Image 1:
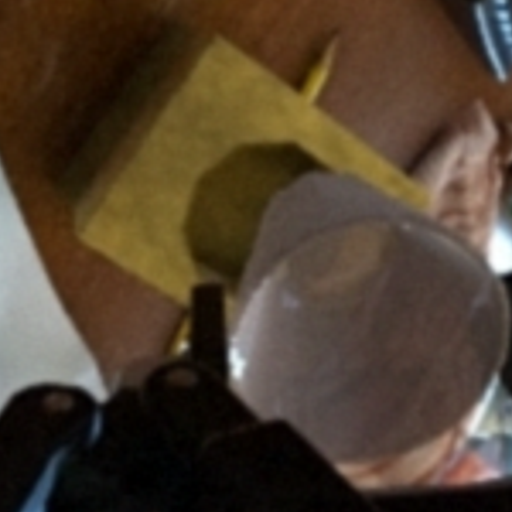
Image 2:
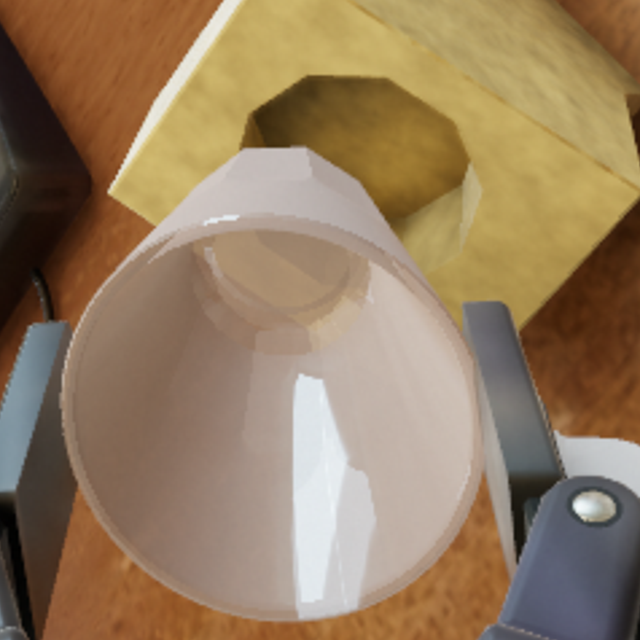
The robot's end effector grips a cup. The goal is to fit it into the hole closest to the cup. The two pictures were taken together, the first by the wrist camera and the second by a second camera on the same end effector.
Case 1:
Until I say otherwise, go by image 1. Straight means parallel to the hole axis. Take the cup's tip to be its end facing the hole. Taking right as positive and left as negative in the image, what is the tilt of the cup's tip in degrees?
7.6°
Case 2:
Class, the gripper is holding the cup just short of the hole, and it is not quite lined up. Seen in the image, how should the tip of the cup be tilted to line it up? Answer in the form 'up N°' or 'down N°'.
down 9.5°
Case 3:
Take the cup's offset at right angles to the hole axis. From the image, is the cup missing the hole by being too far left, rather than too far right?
No
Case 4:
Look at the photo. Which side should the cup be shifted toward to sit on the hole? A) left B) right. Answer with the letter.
A
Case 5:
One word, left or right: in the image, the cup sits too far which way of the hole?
right
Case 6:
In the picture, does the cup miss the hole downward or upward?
It misses upward in the picture.
